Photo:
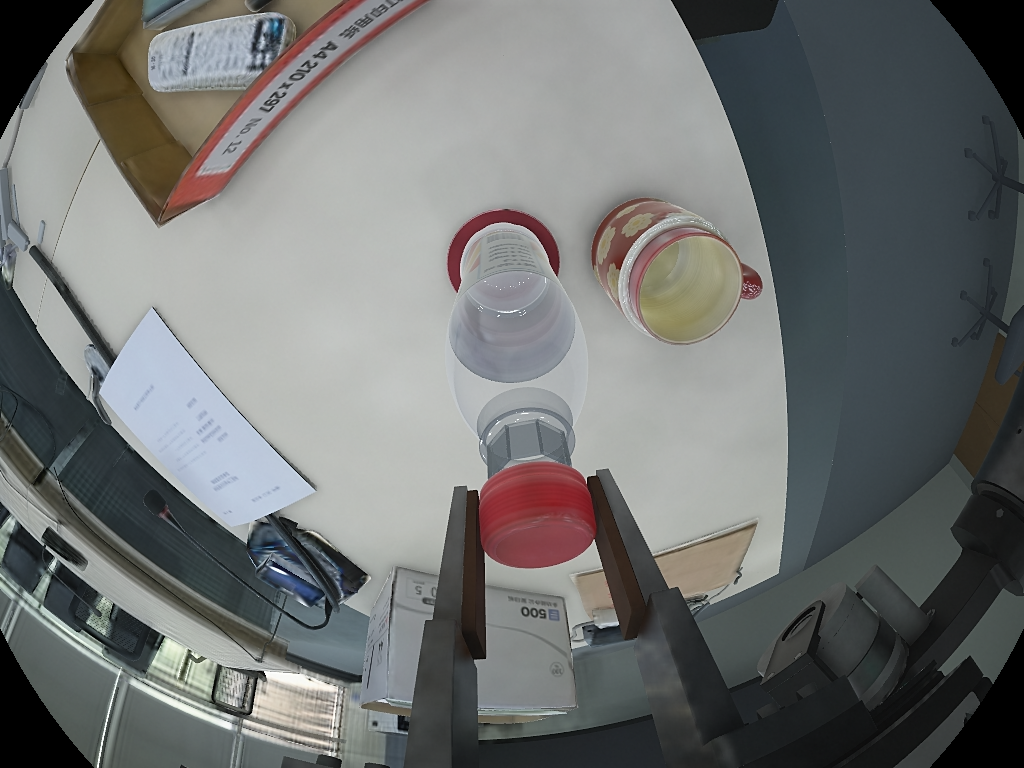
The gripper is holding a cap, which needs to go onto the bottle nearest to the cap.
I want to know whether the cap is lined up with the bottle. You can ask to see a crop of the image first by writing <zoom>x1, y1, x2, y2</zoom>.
<zoom>490, 400, 660, 570</zoom>
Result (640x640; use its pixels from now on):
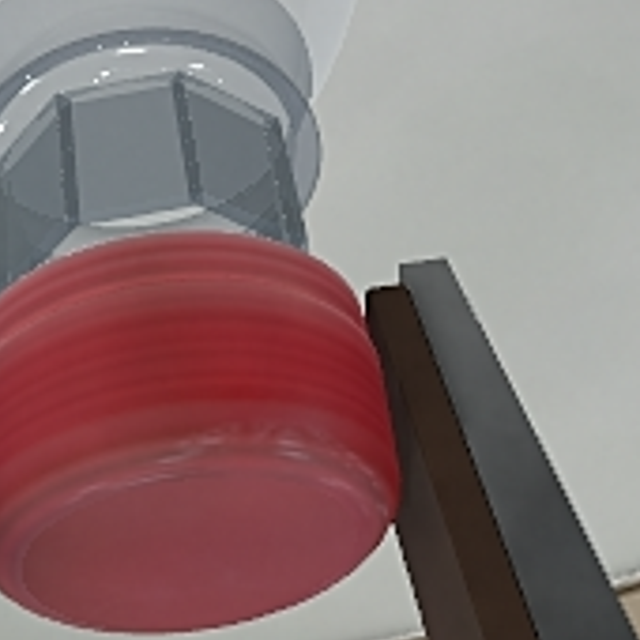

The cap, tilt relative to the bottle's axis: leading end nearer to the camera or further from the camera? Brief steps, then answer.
If it were straight, the cap would be seen about 51° from end-on
It's seen about 55° from end-on
Its rear end leans 55 - 51 = 4° further from the camera, so its leading end points nearer to the camera
So: nearer

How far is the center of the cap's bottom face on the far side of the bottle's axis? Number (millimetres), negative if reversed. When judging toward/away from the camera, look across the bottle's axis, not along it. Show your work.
Leading end at (163, 355), bottle at (159, 309)
Gap along the axis ≈ 4.3 mm
Pushed straight on, it lands at (158, 314)
Its miss has a component of 5.0 px further from the camera
Scale that way ≈ 7.98 px/mm
Offset = 5.0 / 7.98 = 0.6 mm
So: 0.6

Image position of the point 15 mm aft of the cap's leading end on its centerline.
(186, 521)

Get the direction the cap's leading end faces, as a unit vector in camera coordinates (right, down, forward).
[-0.07, -0.62, 0.78]

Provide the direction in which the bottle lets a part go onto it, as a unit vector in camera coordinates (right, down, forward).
[-0.06, -0.57, 0.82]
